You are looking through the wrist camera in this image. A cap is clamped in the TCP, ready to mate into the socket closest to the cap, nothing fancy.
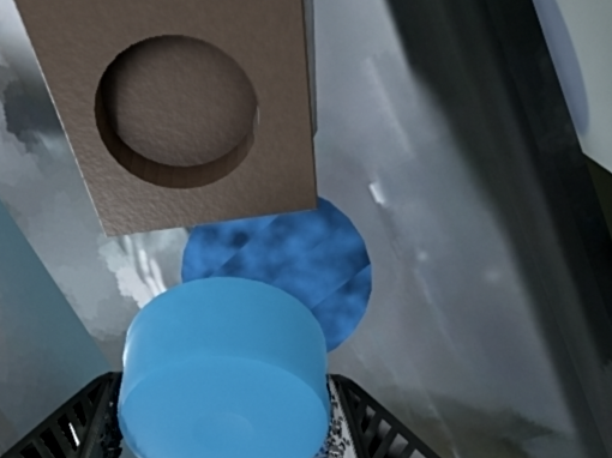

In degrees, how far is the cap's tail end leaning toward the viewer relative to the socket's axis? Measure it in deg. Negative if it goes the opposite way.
5

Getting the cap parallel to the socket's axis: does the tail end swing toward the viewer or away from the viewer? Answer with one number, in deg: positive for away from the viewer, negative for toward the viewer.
5

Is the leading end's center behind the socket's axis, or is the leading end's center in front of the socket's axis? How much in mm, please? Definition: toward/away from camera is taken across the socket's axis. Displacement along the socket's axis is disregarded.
7 mm behind

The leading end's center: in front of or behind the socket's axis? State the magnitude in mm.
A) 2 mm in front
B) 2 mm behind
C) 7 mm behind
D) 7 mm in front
C

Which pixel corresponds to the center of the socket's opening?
[176, 119]

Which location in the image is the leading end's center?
[225, 356]

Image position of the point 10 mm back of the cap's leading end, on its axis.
[223, 401]

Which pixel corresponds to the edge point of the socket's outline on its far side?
[174, 188]

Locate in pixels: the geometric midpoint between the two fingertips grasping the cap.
[224, 370]

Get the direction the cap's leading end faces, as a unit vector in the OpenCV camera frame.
[0.04, -0.70, 0.71]

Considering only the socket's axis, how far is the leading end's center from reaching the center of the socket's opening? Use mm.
63 mm

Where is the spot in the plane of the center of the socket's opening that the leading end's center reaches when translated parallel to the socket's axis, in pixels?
[229, 150]

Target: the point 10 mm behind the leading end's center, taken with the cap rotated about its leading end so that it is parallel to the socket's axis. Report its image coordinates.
[224, 404]
